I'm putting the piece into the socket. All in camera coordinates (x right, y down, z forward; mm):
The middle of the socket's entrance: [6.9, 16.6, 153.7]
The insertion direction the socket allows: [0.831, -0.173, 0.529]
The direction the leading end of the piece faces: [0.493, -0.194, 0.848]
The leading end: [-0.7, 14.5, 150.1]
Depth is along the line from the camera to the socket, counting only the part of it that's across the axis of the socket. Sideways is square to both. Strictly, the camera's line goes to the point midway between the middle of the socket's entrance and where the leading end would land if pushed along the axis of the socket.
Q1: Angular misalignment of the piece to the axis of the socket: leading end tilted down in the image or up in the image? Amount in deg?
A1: 8 degrees up

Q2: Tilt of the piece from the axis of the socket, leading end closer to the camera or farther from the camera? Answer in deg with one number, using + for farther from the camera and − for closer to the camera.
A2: 26

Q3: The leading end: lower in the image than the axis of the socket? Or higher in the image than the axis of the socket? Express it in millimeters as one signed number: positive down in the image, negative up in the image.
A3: -3.6
